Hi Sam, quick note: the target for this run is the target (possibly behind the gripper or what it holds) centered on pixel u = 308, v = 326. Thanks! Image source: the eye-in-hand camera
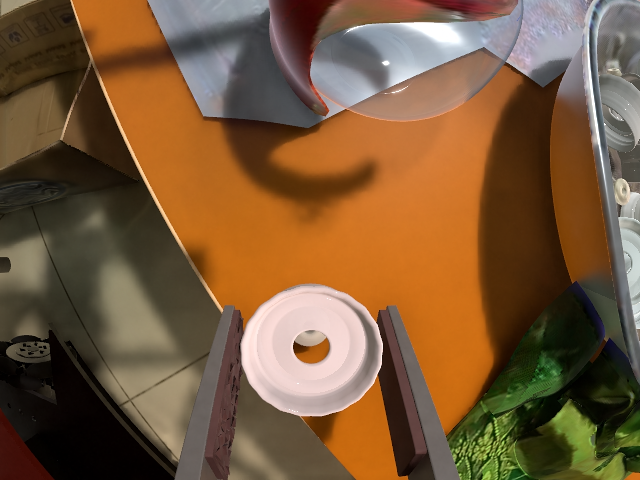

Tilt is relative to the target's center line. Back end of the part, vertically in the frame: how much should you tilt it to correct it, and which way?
3°, up
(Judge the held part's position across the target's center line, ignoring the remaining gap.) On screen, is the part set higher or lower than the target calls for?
lower
